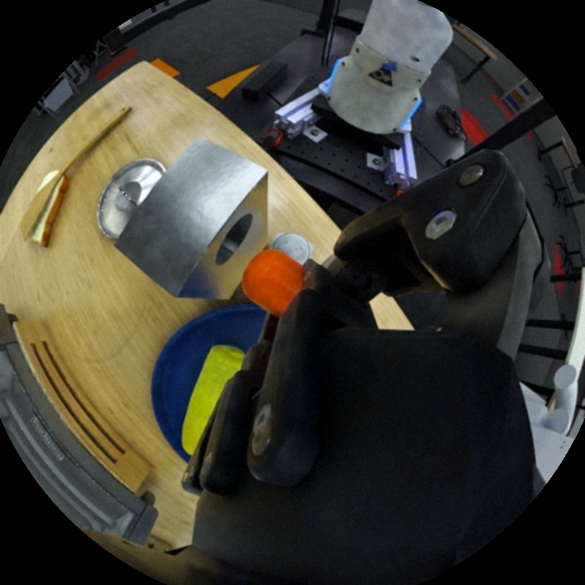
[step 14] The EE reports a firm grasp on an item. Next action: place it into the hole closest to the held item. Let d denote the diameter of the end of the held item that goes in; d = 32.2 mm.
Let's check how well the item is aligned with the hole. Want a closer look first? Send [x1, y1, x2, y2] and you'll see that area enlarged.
[160, 170, 310, 320]
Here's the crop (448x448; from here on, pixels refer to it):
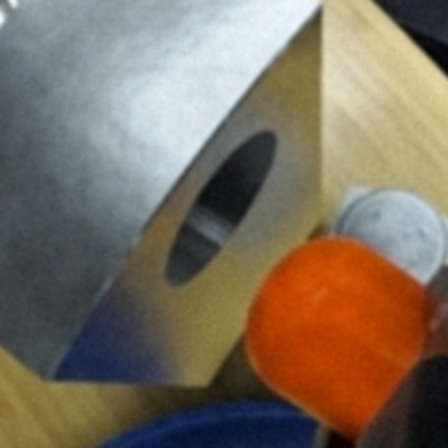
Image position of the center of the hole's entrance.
(222, 209)
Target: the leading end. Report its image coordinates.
(264, 280)
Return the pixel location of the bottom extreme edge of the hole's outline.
(172, 287)
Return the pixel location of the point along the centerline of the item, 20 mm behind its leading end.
(352, 339)
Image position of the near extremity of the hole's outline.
(200, 191)
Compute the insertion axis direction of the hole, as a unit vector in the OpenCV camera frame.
[-0.83, -0.55, -0.07]
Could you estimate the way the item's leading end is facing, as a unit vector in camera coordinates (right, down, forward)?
[-0.83, -0.56, -0.10]
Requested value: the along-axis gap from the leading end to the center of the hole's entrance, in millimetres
15.2
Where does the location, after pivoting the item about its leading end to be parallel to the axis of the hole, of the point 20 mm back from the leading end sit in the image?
(352, 339)
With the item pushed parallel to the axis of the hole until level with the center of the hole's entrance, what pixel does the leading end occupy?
(200, 237)
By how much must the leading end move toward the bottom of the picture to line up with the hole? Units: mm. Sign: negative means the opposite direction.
-6.8
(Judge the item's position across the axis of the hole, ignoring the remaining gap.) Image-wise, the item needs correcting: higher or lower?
Higher
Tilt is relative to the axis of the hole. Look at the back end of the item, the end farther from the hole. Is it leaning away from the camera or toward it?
Away
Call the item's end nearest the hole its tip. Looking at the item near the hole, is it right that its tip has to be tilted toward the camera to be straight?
No
